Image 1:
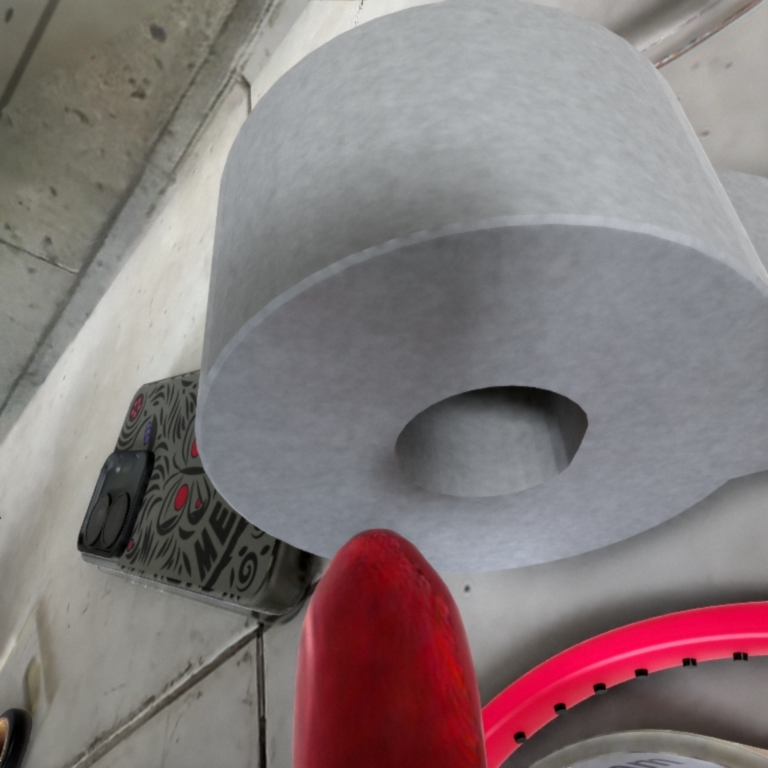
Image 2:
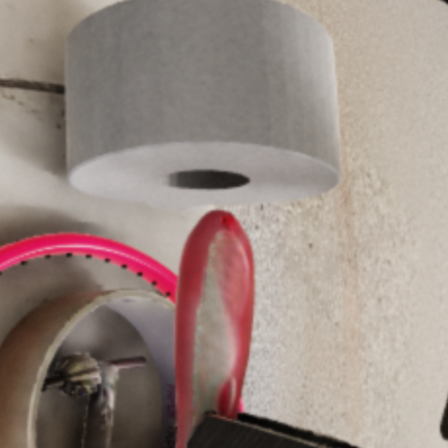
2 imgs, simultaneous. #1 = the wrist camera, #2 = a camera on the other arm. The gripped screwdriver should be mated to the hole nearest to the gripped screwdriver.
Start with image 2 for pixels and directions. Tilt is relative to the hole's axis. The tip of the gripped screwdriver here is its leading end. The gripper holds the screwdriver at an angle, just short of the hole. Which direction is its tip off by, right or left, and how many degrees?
Right, 4 degrees

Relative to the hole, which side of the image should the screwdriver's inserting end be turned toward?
Left

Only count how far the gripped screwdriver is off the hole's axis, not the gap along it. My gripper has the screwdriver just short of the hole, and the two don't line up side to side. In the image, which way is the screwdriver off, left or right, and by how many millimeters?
Right, 4.0 mm

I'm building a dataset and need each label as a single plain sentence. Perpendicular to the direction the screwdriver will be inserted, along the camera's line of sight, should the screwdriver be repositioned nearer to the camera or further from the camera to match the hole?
It should be repositioned further from the camera.

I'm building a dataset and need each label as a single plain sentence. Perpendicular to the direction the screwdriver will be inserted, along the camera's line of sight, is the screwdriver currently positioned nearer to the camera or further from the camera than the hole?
It is positioned nearer to the camera.

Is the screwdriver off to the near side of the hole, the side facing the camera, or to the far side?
near
